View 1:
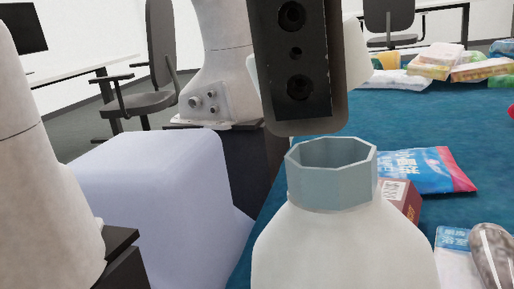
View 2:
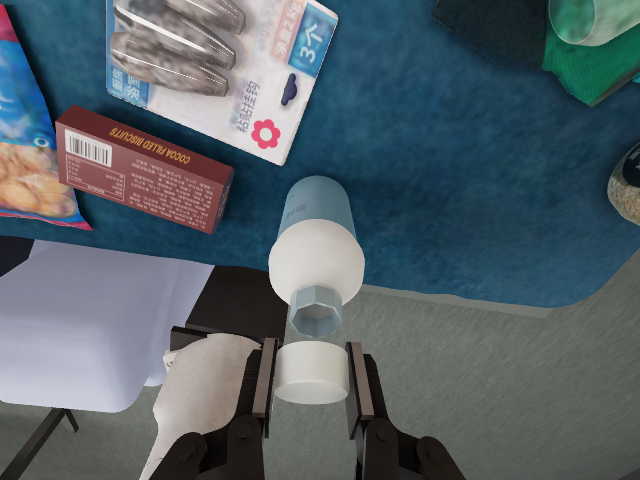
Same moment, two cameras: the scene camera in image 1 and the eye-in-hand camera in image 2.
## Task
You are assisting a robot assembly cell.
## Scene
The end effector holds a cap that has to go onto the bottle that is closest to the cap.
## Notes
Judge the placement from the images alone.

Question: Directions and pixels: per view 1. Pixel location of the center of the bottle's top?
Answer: (329, 151)
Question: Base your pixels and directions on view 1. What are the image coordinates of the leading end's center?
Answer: (317, 89)
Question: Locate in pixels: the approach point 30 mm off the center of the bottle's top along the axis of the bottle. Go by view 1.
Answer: (323, 60)
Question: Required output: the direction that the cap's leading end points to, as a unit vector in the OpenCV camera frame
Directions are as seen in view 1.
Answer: [0.37, 0.88, 0.29]
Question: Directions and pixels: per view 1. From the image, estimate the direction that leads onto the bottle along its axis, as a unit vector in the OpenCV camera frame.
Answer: [0.14, 0.93, 0.35]
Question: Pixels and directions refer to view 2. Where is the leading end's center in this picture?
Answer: (312, 356)
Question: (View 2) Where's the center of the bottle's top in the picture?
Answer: (316, 321)
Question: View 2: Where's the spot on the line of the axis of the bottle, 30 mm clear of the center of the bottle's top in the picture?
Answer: (315, 370)
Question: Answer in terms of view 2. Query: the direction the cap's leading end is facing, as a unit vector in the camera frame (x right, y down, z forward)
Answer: [0.01, -0.72, 0.70]
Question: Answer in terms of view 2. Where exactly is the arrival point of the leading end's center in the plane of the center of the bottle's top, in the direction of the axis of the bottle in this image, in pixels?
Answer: (313, 324)
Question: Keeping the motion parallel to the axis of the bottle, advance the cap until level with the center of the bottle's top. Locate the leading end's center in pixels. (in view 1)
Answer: (322, 150)
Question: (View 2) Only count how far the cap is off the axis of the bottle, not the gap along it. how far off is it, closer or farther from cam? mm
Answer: farther, 2.4 mm
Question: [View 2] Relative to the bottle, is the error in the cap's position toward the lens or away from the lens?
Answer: Away from the lens
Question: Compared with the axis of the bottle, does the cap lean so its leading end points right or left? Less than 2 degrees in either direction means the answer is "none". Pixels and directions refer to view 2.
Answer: none
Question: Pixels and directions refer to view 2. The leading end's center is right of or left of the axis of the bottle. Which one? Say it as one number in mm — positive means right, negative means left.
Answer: -1.7
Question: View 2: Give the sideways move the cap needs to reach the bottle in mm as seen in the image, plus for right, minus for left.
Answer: +1.7 mm
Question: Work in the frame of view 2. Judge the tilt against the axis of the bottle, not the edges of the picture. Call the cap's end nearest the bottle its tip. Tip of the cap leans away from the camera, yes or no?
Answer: No
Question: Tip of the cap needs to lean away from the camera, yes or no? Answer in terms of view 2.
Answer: Yes
